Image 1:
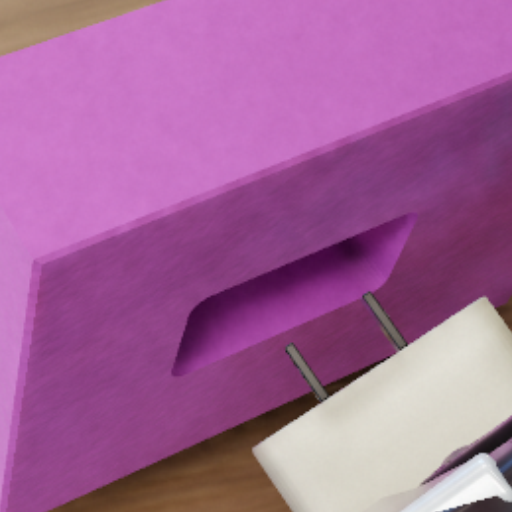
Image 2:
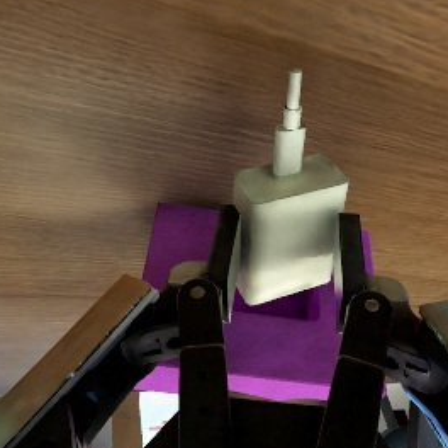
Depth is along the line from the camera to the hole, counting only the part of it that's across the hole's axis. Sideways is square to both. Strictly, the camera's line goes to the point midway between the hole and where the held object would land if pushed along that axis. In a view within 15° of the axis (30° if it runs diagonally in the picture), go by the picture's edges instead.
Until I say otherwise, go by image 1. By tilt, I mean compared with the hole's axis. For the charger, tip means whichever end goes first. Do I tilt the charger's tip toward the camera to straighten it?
No.
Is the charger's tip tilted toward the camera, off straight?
Yes.
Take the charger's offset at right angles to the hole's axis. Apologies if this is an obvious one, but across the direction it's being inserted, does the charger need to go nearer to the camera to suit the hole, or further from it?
further
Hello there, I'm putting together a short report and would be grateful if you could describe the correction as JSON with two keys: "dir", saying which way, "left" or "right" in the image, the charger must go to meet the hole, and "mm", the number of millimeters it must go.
{"dir": "left", "mm": 1.7}
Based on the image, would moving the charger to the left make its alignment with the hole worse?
No
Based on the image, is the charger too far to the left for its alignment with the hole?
No
